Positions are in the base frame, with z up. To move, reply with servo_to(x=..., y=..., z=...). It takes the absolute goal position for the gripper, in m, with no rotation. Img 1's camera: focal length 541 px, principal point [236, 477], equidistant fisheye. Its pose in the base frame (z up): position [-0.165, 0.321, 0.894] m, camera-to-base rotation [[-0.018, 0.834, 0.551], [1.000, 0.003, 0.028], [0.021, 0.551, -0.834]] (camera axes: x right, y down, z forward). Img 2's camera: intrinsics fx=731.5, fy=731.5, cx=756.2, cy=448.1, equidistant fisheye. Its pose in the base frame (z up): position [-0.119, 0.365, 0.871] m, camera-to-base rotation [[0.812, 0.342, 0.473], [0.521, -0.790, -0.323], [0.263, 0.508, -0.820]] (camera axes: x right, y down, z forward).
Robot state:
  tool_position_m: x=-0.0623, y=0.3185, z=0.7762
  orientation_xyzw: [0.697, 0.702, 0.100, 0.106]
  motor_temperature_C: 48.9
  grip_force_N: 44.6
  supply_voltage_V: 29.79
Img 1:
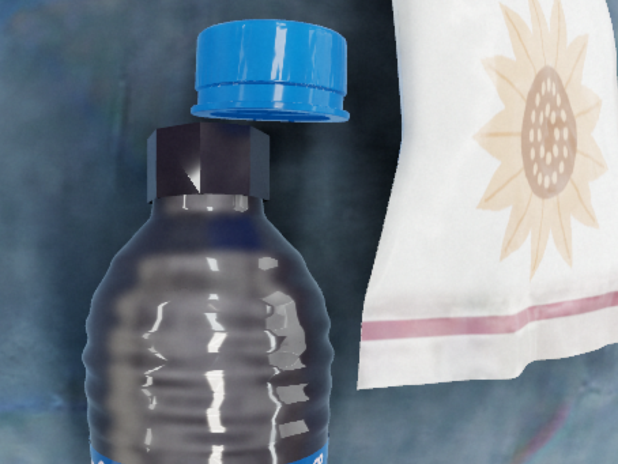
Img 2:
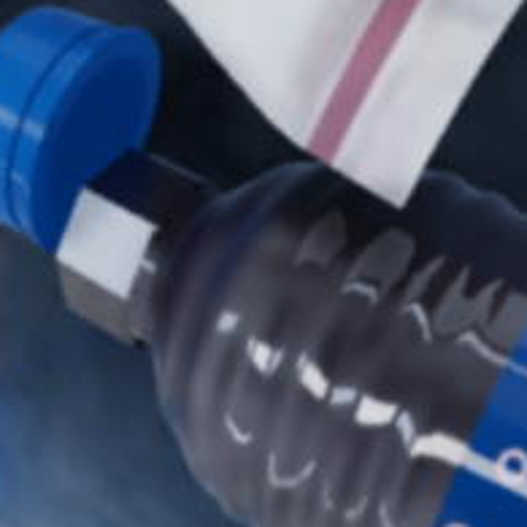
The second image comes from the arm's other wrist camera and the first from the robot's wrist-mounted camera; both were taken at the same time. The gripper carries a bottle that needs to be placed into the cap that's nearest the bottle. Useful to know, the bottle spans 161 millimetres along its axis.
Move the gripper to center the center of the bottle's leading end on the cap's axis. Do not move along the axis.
servo_to(x=-0.0623, y=0.3314, z=0.7798)
